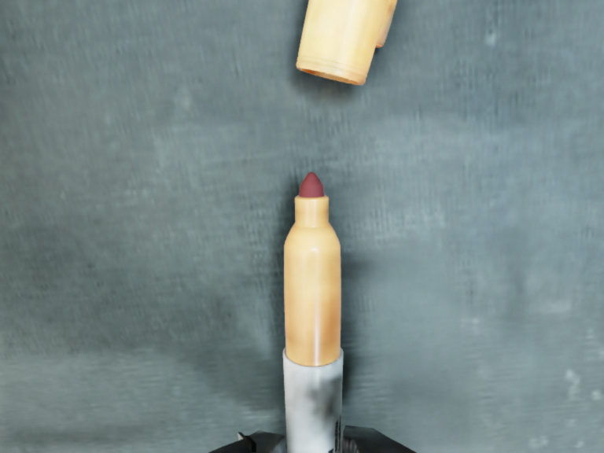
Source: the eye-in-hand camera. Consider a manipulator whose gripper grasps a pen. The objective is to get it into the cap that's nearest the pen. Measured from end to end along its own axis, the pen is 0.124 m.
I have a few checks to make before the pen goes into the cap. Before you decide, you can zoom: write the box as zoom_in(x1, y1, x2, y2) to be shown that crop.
zoom_in(160, 0, 480, 320)
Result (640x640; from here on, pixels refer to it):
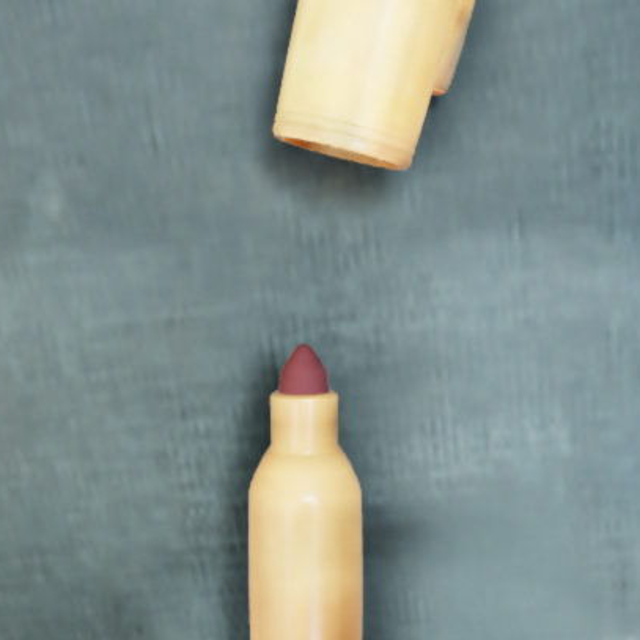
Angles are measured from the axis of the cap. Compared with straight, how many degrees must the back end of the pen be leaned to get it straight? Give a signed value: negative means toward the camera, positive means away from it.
+4.8°
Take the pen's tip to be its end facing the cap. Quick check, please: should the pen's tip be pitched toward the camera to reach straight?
Yes
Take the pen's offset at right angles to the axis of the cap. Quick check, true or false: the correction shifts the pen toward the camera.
False
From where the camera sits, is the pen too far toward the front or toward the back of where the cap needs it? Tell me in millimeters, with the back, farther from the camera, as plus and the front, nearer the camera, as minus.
-5 mm
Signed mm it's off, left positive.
-1 mm
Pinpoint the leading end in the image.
(303, 343)
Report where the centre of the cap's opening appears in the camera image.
(340, 153)
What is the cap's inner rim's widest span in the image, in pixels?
122
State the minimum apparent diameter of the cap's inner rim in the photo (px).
9
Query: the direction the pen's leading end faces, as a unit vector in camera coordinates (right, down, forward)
[-0.01, -0.98, -0.22]
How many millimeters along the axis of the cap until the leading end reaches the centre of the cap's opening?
17 mm
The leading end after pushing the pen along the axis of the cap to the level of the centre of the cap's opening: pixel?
(351, 152)
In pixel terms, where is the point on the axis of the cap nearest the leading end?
(296, 333)
